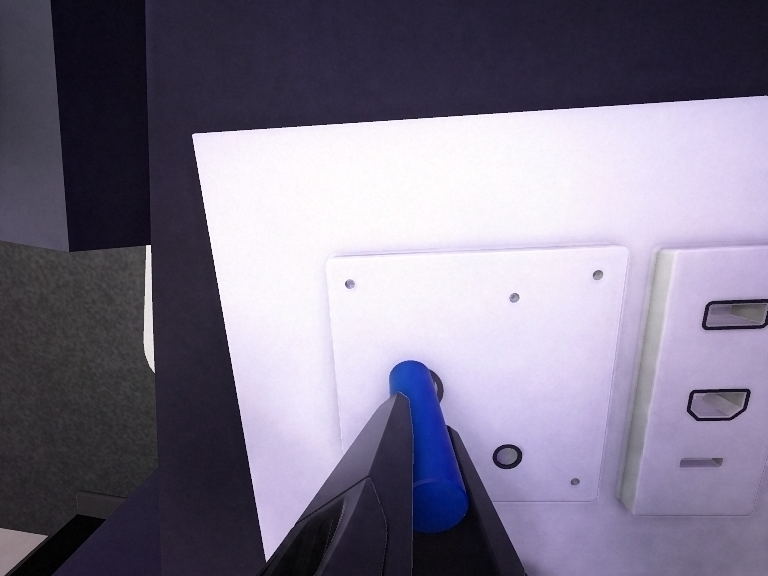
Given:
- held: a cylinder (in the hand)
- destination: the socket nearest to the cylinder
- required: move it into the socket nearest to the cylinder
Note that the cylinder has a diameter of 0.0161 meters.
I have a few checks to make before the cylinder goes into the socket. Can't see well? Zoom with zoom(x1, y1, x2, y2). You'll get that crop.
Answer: zoom(300, 300, 550, 550)
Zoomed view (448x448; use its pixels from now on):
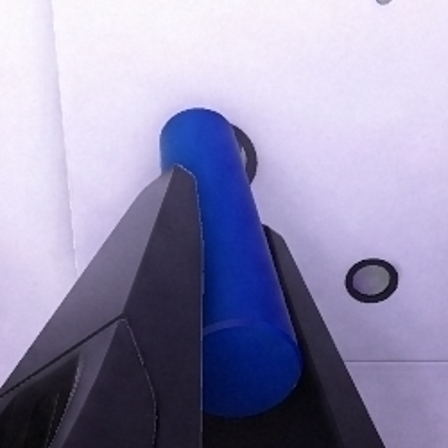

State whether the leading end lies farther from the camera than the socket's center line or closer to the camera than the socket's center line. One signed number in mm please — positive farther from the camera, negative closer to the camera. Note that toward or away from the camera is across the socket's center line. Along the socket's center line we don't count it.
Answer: -9.0

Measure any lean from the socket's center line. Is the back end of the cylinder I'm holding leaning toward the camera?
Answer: No.

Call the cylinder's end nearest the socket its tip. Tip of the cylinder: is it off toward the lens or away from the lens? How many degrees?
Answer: Toward the lens, 5°

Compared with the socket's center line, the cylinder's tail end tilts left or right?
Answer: Right

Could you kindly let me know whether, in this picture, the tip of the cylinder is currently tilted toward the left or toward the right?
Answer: The tip is tilted toward the left.

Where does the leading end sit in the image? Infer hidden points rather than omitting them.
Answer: (196, 140)

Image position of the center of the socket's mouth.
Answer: (208, 163)

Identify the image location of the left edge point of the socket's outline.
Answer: (170, 166)

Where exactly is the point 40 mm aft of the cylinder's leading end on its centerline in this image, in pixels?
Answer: (226, 306)

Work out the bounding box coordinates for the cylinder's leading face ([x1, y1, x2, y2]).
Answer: [159, 106, 234, 172]

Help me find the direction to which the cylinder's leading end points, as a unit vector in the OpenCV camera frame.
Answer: [-0.02, -0.29, 0.96]

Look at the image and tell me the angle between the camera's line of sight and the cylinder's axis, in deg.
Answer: 34°

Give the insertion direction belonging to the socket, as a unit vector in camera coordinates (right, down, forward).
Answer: [0.04, -0.22, 0.98]

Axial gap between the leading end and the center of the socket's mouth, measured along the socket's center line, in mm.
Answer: 5.2 mm

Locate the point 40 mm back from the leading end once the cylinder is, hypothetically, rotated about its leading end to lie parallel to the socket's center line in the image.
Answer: (210, 289)

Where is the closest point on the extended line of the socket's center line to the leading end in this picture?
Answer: (210, 176)
